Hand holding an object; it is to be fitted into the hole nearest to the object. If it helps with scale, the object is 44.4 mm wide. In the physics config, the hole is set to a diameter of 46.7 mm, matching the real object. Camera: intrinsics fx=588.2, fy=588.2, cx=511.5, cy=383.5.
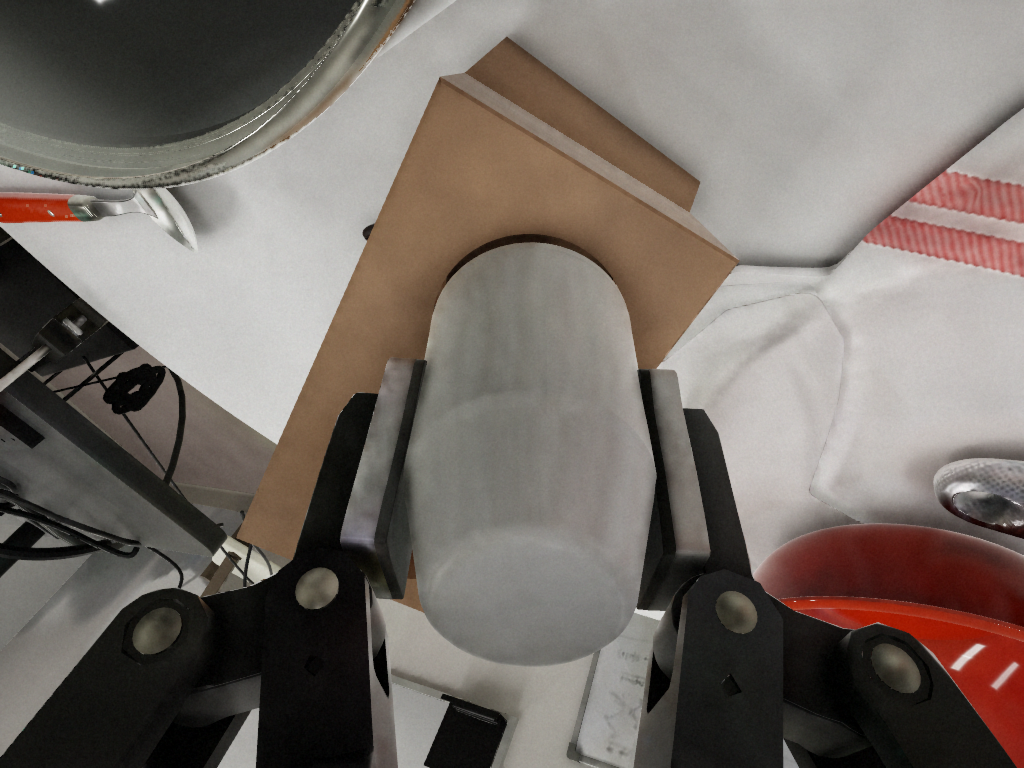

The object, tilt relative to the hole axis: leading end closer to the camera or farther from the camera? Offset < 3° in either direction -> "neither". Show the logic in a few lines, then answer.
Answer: If it were straight, the object would be seen about 24° from end-on
It's seen about 29° from end-on
Its back end leans 29 - 24 = 5° farther from the camera, so its leading end points closer to the camera
Answer: Closer
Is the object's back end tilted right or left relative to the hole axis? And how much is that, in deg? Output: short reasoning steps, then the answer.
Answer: Leading end at [530, 336]
50 mm back along its center line: [528, 494]
If it were straight, that would be at [528, 472]
The difference has a component of 0.2 px right
At about 6.56 px/mm, that's 0.2 / 6.56 = 0.0 mm
Its back end leans asin(0.0 / 50) = 0° that way
Answer: 0°
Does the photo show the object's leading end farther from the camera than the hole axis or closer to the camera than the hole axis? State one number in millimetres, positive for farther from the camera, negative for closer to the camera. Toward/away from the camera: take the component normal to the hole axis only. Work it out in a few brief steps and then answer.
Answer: Leading end at [530, 336], hole at [528, 330]
Gap along the axis ≈ 9.6 mm
Pushed straight in, it lands at [530, 320]
Its miss has a component of 10.0 px closer to the camera
Scale that way ≈ 3.84 px/mm
Offset = 10.0 / 3.84 = 2.6 mm
Answer: -2.6
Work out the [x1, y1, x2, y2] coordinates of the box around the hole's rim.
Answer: [432, 233, 625, 412]
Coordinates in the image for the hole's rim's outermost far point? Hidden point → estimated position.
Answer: [527, 412]
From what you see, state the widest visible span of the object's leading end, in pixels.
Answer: 198 px
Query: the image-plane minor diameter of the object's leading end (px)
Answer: 173 px
